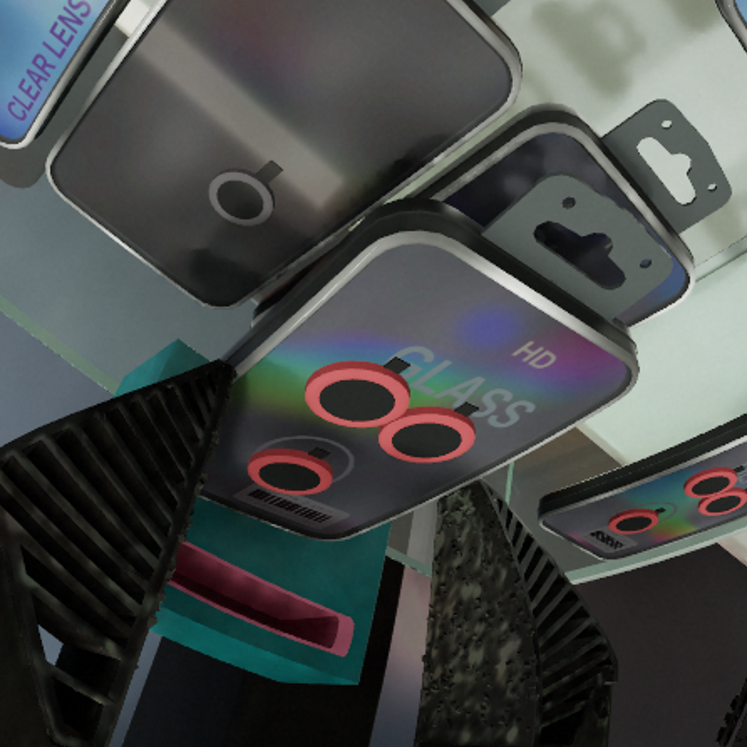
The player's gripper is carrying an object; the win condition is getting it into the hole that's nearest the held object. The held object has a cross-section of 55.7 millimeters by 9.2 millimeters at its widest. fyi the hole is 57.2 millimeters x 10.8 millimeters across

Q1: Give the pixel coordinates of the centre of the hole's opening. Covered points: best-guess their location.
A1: [256, 600]
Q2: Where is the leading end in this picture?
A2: [236, 497]
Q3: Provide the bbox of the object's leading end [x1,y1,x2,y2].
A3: [144, 446, 319, 538]
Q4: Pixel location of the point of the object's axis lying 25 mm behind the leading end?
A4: [294, 463]
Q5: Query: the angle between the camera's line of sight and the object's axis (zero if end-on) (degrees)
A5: 34
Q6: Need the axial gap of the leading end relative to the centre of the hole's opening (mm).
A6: 17.8
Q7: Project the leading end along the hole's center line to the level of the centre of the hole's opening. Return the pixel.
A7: [197, 508]
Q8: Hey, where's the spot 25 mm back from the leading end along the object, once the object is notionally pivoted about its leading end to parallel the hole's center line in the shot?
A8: [303, 475]
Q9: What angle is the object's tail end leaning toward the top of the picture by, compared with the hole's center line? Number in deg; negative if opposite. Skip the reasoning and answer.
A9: 7
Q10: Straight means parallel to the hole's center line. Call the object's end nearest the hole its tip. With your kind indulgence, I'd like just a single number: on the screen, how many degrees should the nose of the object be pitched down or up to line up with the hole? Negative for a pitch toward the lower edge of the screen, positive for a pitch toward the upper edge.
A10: +7°
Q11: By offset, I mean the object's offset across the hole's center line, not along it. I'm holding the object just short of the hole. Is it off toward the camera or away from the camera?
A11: It's off toward the camera.
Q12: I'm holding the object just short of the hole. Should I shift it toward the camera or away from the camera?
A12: I should shift it away from the camera.
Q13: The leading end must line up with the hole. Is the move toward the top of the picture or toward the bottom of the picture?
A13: down
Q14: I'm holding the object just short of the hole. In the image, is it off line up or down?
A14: up
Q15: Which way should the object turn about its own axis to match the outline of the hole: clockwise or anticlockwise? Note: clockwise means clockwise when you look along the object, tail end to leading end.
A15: clockwise
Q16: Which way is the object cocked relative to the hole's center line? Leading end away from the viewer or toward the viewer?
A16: away
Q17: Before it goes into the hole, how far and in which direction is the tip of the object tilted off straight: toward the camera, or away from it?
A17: 3° away from the camera
